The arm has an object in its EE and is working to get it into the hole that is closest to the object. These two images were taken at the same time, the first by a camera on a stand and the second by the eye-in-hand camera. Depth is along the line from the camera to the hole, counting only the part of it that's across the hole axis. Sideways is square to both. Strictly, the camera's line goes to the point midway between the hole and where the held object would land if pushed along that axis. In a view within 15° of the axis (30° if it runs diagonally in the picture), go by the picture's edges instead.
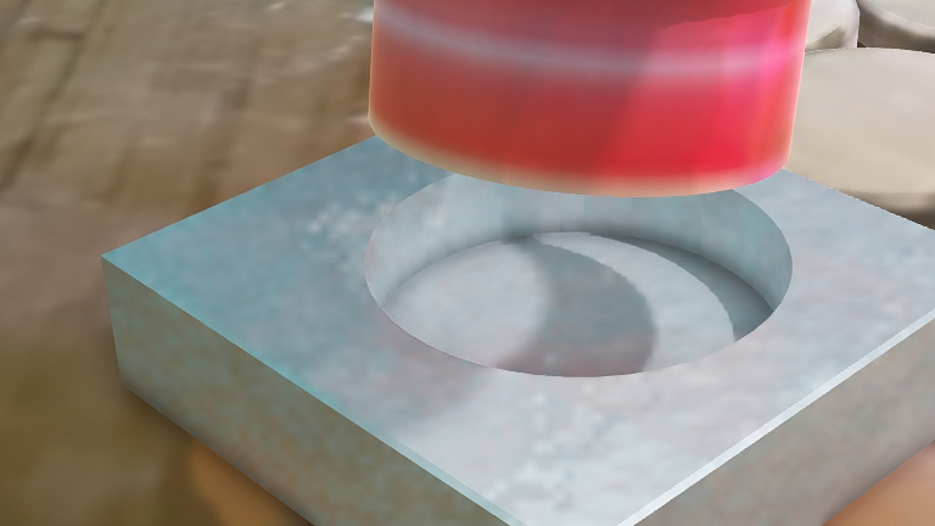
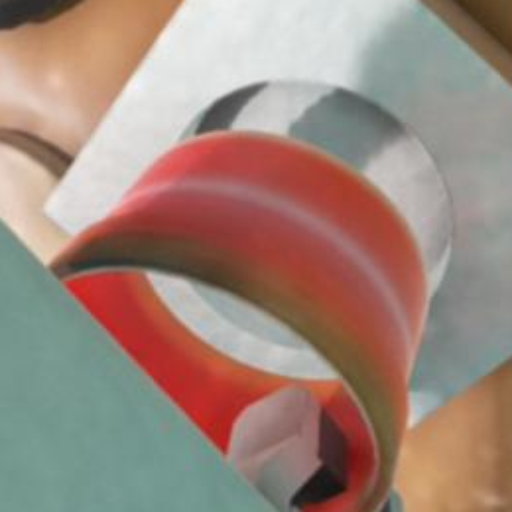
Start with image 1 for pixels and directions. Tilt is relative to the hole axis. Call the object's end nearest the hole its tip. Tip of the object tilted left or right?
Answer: Left

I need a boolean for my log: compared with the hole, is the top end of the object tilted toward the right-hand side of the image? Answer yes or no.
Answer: yes

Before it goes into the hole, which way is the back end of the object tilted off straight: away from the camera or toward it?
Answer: The back end is tilted 11° away from the camera.

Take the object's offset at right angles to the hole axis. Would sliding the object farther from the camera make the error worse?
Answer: No

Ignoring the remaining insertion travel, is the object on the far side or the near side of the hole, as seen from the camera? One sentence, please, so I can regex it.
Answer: It is on the near side.

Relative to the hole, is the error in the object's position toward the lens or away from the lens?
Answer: Toward the lens
